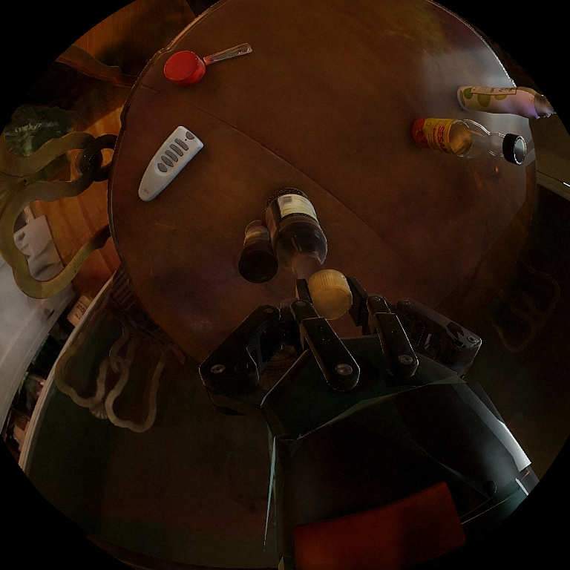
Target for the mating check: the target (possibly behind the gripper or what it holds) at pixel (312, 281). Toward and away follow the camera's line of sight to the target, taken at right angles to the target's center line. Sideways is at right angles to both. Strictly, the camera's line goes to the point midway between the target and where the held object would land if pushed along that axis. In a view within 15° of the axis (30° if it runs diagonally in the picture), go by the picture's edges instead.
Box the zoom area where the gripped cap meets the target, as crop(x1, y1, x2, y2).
crop(270, 220, 370, 320)
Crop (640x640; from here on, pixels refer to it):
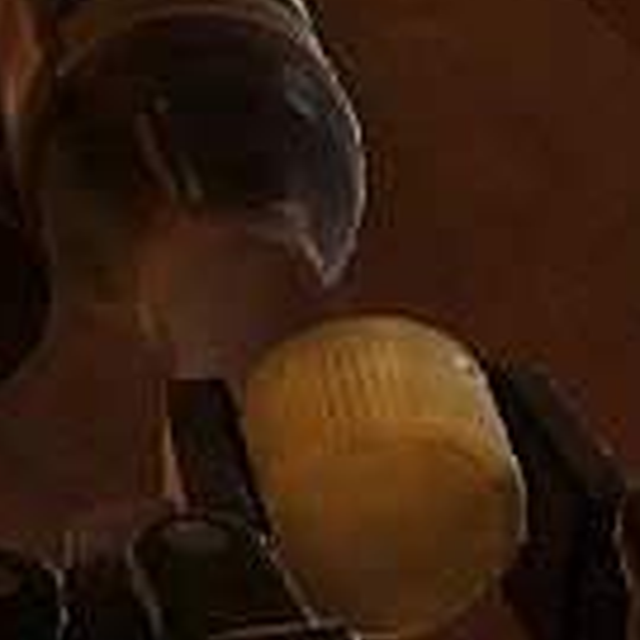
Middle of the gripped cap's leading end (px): [358, 436]
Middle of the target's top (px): [269, 393]
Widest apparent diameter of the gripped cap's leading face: 277 px
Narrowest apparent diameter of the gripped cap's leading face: 222 px
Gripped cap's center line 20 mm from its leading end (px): [387, 547]
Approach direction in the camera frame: [-0.09, -0.60, 0.80]
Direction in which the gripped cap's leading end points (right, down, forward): [-0.01, -0.58, 0.81]
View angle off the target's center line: 38 deg
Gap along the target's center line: 13.1 mm
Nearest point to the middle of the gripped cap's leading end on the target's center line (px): [290, 457]
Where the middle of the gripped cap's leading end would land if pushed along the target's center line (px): [333, 373]
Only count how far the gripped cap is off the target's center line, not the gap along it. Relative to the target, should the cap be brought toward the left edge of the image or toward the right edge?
It should be brought toward the left edge.
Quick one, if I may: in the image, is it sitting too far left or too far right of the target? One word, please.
right
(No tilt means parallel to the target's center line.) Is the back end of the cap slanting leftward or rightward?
It slants leftward.
